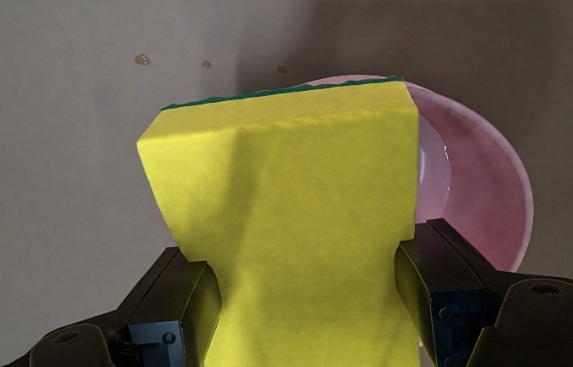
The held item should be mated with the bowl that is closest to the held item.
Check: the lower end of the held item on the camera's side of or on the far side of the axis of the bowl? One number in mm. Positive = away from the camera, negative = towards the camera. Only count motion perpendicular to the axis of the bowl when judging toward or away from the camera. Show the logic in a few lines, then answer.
Leading end at (300, 234), bowl at (352, 248)
Gap along the axis ≈ 19.9 mm
Pushed straight in, it lands at (299, 201)
Its miss has a component of 51.4 px towards the camera
Scale that way ≈ 2.11 px/mm
Offset = 51.4 / 2.11 = 24.4 mm
Answer: -24.4
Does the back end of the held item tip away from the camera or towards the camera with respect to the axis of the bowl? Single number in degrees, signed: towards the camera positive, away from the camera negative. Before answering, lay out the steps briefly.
Leading end at (300, 234)
30 mm back along its center line: (299, 293)
If it were straight, that would be at (300, 299)
The difference has a component of 6.3 px towards the camera
At about 2.63 px/mm, that's 6.3 / 2.63 = 2.4 mm
Its back end leans asin(2.4 / 30) = 5° that way, so its leading end points away from the camera
Answer: 5
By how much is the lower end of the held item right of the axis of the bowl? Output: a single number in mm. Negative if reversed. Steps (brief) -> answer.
Leading end at (300, 234), bowl at (352, 248)
Gap along the axis ≈ 19.9 mm
Pushed straight in, it lands at (299, 201)
Its miss has a component of 48.6 px left
Scale that way ≈ 2.63 px/mm
Offset = 48.6 / 2.63 = 18.5 mm
Answer: -18.5
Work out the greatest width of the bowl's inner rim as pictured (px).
338 px
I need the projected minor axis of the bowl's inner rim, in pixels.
262 px
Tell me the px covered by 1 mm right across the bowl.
2.6
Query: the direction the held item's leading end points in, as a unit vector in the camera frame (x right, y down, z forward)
[0.03, -0.45, 0.89]
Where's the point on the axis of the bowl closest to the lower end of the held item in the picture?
(358, 283)
